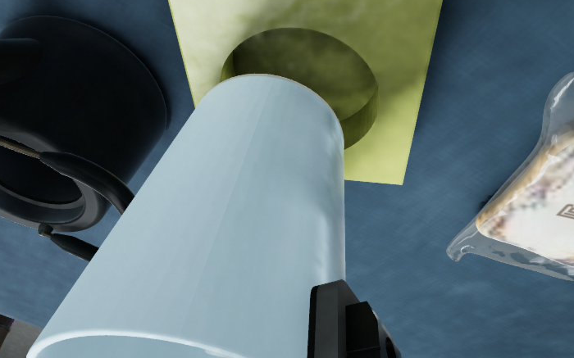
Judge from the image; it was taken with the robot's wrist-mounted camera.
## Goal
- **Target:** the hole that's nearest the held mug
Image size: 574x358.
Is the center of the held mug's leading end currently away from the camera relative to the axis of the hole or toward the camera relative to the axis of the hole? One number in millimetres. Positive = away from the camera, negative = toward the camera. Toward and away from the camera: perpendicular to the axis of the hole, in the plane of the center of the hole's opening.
12.1
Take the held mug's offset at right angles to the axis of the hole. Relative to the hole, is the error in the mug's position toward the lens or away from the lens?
Away from the lens
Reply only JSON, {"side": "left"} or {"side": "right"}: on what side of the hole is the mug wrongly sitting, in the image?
{"side": "left"}
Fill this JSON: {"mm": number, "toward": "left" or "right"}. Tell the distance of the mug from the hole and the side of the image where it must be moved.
{"mm": 7.9, "toward": "right"}
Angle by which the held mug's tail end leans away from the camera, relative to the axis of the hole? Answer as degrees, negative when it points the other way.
-5
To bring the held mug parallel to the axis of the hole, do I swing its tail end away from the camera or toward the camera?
away
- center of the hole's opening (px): (297,100)
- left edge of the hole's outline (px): (219,79)
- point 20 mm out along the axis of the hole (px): (290,132)
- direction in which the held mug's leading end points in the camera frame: [0.14, -0.66, 0.74]
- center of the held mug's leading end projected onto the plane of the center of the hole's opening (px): (274,117)
